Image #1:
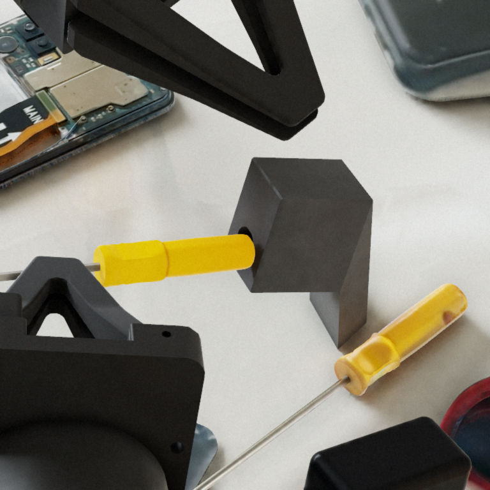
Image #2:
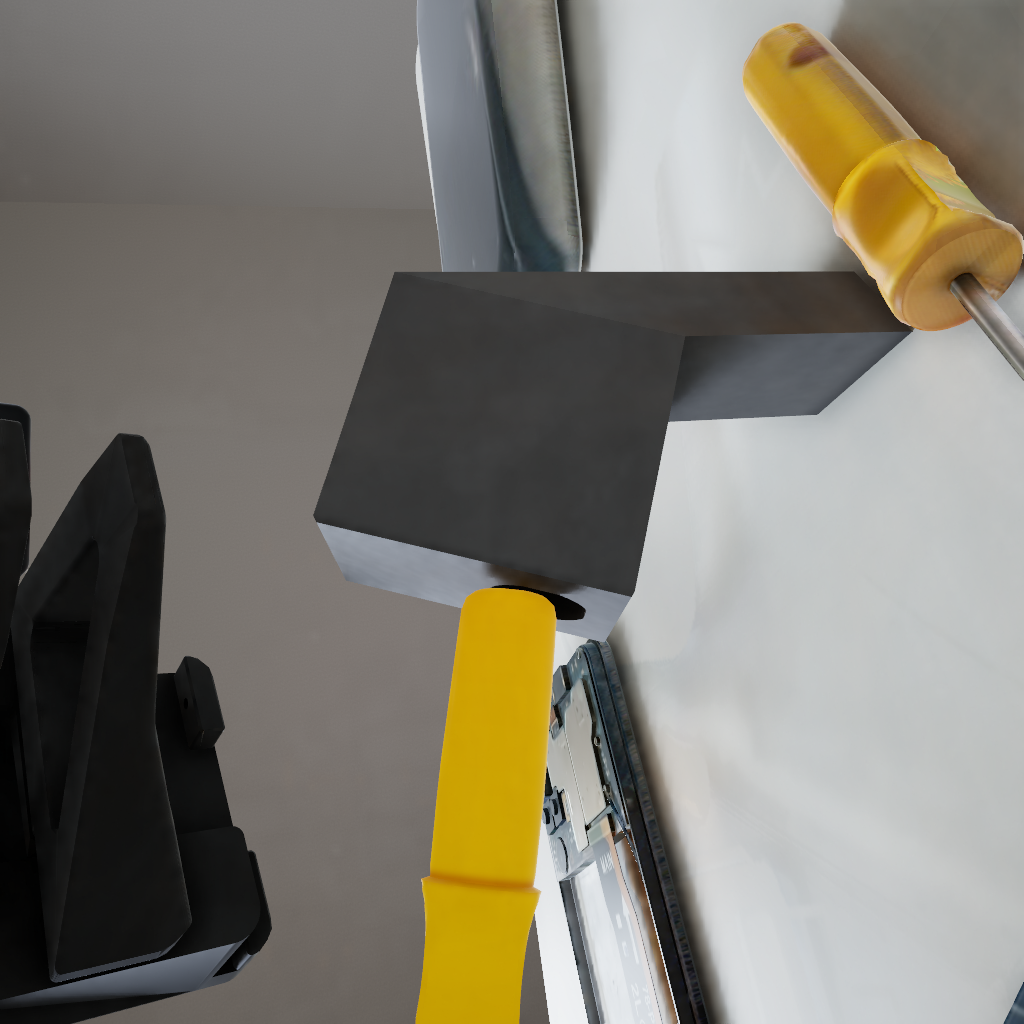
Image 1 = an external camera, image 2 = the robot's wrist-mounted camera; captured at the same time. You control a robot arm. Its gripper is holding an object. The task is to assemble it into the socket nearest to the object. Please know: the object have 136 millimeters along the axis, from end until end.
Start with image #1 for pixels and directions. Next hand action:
Tilt the object's tail end 5.8° up in the image and 5.6° towards the camera, pivoting on its leading end. Shift the object 1.6 mm up in the image and 7.8 mm away from the camera. Then slide it straight in.
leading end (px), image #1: (250, 250)
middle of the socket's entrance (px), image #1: (244, 245)
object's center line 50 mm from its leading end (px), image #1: (103, 266)
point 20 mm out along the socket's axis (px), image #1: (189, 245)
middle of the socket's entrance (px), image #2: (537, 603)
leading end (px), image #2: (510, 595)
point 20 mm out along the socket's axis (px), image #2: (498, 767)
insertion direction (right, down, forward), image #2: [0.23, -0.91, 0.34]
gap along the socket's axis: 1.8 mm
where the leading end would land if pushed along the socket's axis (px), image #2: (514, 581)
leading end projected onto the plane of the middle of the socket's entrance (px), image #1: (255, 250)
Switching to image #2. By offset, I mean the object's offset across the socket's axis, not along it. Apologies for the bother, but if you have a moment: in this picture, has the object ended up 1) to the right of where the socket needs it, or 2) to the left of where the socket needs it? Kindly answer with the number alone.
2
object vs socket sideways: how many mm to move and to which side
3.3 mm, right
